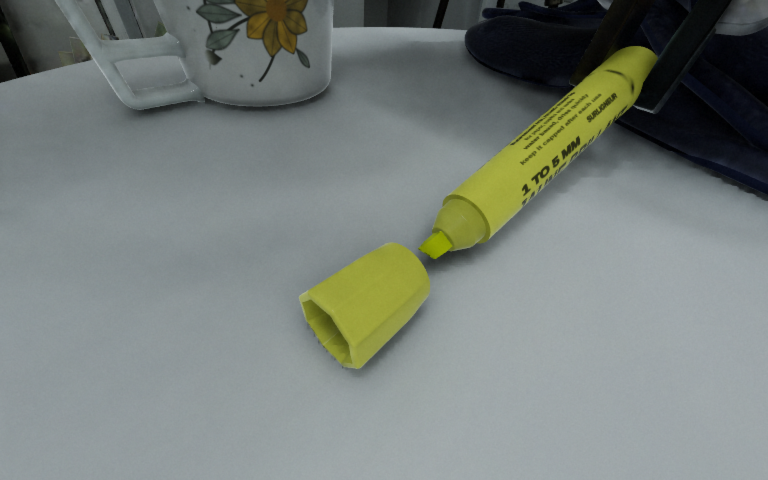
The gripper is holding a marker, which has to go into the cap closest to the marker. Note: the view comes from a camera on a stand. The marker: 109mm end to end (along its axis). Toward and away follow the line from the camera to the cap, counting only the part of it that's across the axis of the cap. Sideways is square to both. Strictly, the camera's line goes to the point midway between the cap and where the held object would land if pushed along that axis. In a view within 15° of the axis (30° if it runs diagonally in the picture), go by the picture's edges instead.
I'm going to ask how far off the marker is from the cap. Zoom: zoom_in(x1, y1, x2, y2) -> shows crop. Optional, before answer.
zoom_in(340, 150, 510, 320)
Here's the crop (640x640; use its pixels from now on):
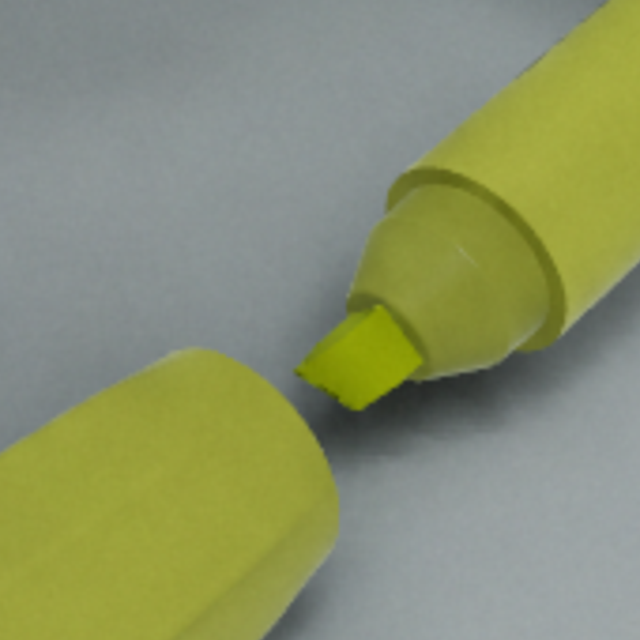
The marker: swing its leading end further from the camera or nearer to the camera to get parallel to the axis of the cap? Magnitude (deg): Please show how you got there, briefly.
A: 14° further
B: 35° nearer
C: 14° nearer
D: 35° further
Leading end at [312, 393]
30 mm back along its center line: [588, 148]
If it were straight, that would be at [549, 211]
The difference has a component of 78.7 px nearer to the camera
At about 10.79 px/mm, that's 78.7 / 10.79 = 7.3 mm
Its back end leans asin(7.3 / 30) = 14° that way, so its leading end points further from the camera
=> C
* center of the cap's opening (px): [241, 458]
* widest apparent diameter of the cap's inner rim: 233 px
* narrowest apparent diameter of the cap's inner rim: 126 px
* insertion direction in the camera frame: [-0.70, 0.46, -0.55]
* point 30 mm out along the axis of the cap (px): [500, 258]
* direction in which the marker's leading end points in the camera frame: [-0.73, 0.60, -0.33]
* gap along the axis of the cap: 7.2 mm
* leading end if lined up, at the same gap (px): [313, 402]
